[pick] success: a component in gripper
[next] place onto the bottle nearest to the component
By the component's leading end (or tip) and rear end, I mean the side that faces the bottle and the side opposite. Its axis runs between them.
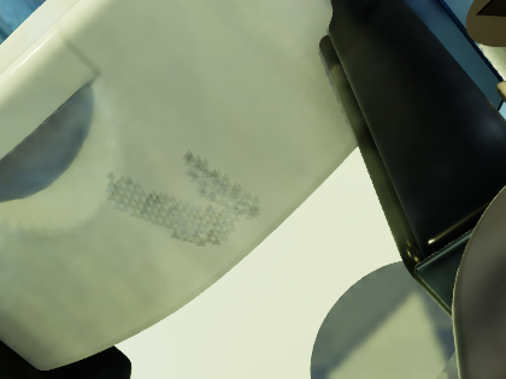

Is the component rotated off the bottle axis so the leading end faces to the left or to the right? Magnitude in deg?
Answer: 3 degrees right

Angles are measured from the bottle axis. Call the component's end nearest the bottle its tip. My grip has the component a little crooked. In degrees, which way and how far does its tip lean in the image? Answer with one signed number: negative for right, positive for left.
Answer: -3°

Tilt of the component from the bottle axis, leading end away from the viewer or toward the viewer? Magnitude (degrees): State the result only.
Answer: 3 degrees away

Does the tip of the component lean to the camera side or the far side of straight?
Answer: It leans to the far side, by 3°.

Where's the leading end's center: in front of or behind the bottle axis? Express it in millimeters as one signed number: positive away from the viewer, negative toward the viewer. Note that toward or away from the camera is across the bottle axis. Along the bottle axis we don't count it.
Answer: +5.2

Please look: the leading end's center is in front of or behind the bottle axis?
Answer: Behind
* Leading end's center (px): (197, 195)
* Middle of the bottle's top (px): (380, 331)
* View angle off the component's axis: 67 degrees
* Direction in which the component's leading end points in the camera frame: [0.67, 0.70, 0.24]
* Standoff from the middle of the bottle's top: 21.6 mm
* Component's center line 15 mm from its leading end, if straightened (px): (95, 87)
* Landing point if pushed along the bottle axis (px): (330, 337)
